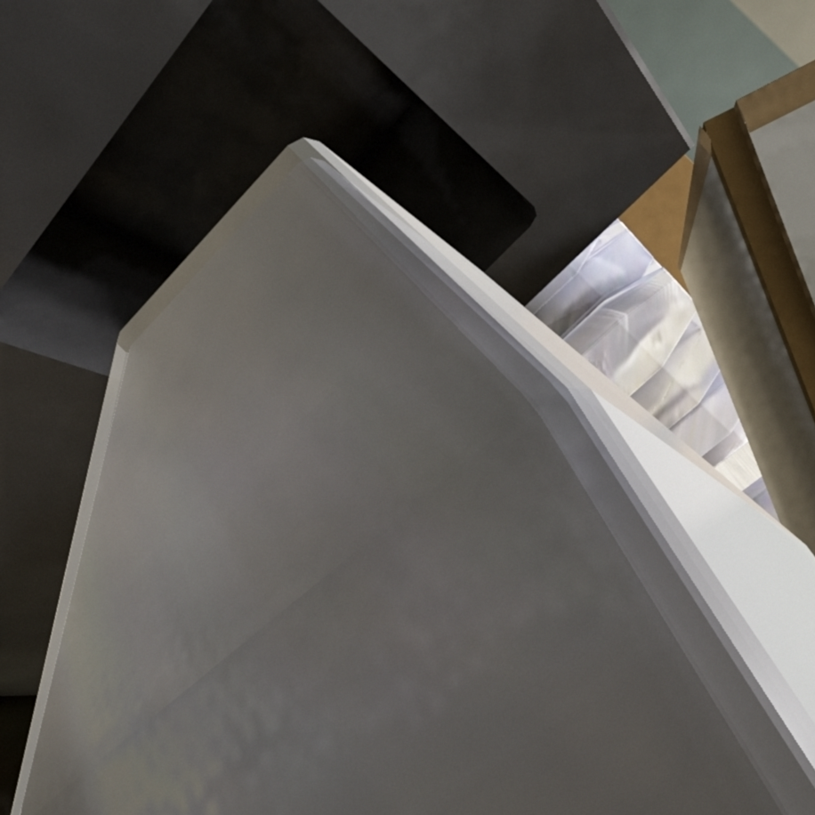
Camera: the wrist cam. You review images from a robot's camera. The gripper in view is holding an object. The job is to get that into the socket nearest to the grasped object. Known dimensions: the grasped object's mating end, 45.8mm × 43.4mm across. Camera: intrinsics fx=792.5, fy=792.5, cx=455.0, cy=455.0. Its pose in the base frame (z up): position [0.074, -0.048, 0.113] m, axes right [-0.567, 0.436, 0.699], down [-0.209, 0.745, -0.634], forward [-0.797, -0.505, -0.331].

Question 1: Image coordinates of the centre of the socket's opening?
(293,265)
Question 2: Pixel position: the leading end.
(314,308)
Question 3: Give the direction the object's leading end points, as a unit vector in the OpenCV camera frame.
[-0.39, -0.76, 0.51]
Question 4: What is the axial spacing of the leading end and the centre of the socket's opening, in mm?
6.2 mm
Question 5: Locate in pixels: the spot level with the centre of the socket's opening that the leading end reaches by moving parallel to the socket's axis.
(295,271)
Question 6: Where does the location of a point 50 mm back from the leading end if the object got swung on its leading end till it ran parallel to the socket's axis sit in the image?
(544,740)
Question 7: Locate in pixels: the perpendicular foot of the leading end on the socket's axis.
(312,302)
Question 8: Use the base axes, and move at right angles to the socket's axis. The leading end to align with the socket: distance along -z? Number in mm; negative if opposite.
-0.5
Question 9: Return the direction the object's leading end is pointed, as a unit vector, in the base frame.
[-0.03, -1.00, 0.04]
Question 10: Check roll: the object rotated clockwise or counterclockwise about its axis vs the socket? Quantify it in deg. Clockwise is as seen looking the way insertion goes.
Clockwise, 1°
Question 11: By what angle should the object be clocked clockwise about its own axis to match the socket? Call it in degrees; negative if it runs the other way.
-1
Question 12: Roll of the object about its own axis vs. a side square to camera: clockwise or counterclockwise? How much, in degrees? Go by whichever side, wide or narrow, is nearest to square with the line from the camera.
Counterclockwise, 28°
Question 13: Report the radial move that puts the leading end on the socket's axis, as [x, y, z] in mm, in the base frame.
[0.8, 0.0, 0.5]
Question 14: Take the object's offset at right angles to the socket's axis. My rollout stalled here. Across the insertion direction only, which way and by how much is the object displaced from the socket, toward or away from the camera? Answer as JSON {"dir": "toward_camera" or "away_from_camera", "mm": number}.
{"dir": "away_from_camera", "mm": 1.0}
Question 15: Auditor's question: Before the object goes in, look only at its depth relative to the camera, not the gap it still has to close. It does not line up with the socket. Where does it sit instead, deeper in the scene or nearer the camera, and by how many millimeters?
Deeper in the scene, 1.0 mm
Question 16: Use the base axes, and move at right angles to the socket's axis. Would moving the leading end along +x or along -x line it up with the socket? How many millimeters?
+x, 0.8 mm
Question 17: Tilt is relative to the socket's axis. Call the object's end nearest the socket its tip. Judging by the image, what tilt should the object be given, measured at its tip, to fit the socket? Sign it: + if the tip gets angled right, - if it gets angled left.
-3°
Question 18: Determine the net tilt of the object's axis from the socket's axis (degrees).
3°
